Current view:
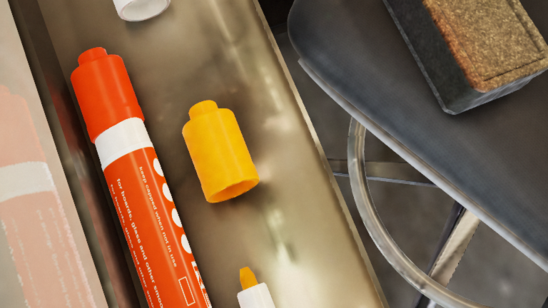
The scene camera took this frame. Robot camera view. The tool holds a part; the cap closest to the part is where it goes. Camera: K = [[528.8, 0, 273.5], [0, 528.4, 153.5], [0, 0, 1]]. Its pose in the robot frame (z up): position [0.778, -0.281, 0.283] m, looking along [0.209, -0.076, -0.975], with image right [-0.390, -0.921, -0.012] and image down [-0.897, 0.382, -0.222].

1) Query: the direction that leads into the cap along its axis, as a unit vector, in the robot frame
[1.00, 0.00, -0.06]
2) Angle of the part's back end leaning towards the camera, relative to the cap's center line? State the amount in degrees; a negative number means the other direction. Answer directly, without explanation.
0
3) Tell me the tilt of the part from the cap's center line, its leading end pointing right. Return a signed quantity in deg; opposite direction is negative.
1
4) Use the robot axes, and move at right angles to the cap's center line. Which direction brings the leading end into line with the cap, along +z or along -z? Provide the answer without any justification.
+z
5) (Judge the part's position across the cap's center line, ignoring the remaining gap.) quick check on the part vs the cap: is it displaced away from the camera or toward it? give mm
away from the camera, 2.3 mm
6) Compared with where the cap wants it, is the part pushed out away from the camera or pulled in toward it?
Pushed out
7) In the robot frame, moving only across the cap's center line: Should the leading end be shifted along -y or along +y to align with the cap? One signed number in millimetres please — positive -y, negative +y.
6.2
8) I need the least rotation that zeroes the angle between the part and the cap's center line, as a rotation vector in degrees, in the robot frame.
[0, 0, 1]
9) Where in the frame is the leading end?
(243, 268)
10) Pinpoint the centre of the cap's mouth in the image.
(233, 190)
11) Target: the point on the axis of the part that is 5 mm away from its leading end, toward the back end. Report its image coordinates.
(249, 283)
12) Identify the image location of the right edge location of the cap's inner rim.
(254, 182)
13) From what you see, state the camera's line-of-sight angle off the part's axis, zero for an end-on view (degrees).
84°
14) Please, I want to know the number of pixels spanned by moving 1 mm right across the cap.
3.2
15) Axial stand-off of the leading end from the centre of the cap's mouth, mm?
23.1 mm
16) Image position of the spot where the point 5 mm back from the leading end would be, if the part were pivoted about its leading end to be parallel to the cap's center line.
(249, 283)
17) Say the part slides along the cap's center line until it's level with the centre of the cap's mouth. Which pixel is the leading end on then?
(216, 199)
